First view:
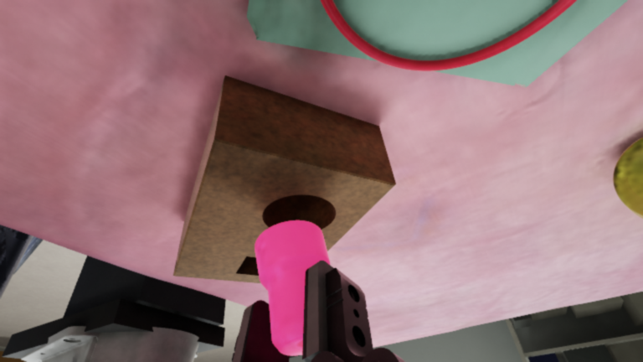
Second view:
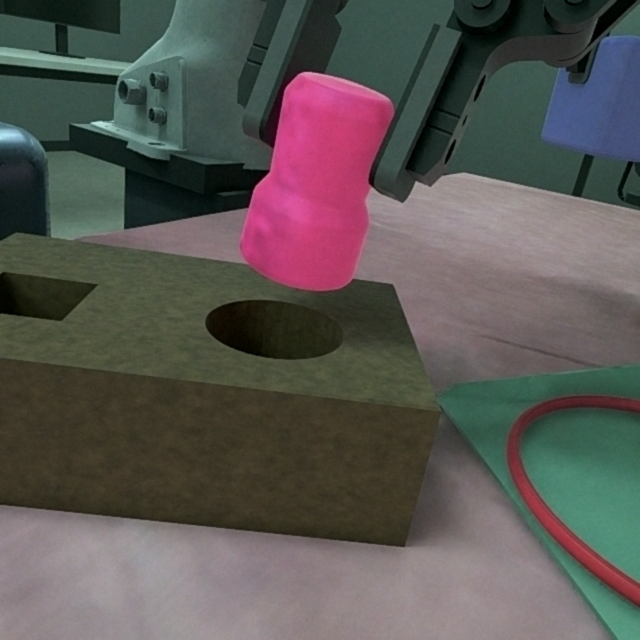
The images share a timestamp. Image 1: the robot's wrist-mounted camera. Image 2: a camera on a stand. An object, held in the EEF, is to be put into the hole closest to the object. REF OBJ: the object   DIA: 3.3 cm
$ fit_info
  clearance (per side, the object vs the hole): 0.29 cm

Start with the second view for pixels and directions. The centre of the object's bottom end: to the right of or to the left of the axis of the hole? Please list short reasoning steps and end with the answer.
Leading end at x=295, y=264, hole at x=275, y=326
Gap along the axis ≈ 16.4 mm
Pushed straight in, it lands at x=288, y=317
Its miss has a component of 11.7 px to the right
Scale that way ≈ 3.5 px/mm
Offset = 11.7 / 3.5 = 3.3 mm
Answer: Right

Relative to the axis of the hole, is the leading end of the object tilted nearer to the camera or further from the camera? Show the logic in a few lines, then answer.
Leading end at x=295, y=264
30 mm back along its center line: x=325, y=160
If it were straight, that would be at x=310, y=155
The difference has a component of 1.7 px nearer to the camera
At about 0.53 px/mm, that's 1.7 / 0.53 = 3.2 mm
Its rear end leans asin(3.2 / 30) = 6° that way, so its leading end points further from the camera
Answer: Further

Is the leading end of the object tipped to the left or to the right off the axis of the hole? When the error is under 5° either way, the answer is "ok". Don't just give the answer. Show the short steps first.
Leading end at x=295, y=264
30 mm back along its center line: x=325, y=160
If it were straight, that would be at x=310, y=155
The difference has a component of 14.9 px to the right
At about 3.87 px/mm, that's 14.9 / 3.87 = 3.9 mm
Its rear end leans asin(3.9 / 30) = 7° that way, so its leading end points to the left
Answer: Left

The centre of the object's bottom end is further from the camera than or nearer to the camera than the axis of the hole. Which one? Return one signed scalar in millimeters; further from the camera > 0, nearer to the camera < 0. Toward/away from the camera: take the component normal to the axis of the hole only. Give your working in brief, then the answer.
The second view: leading end at x=295, y=264, hole at x=275, y=326
The first view: leading end at x=288, y=239, hole at x=299, y=216
Let g be the gap along the axis, d the offset away from the second view's camera, and s the offset to the right in the second view
s ≈ 3.3 mm
In the second view it looks 18.1 mm out along the axis: 0.91 g + 0.41 d = 18.1
In the first view it looks -5.7 mm across the axis (right is positive): -0.91 d + 0.41 s = -5.7
Solving: g = 16.4 mm, d = 7.8 mm
Answer: 7.8
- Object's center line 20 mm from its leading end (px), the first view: x=296, y=277
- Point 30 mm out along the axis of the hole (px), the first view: x=302, y=270
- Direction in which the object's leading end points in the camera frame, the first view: [-0.24, -0.72, 0.65]
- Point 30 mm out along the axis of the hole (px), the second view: x=289, y=221
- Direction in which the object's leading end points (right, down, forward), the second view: [-0.27, 0.84, 0.47]
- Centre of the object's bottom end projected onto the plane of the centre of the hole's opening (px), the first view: x=288, y=210

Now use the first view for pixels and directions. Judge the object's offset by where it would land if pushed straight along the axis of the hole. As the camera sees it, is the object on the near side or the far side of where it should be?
the near side

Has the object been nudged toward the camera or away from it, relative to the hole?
Toward it
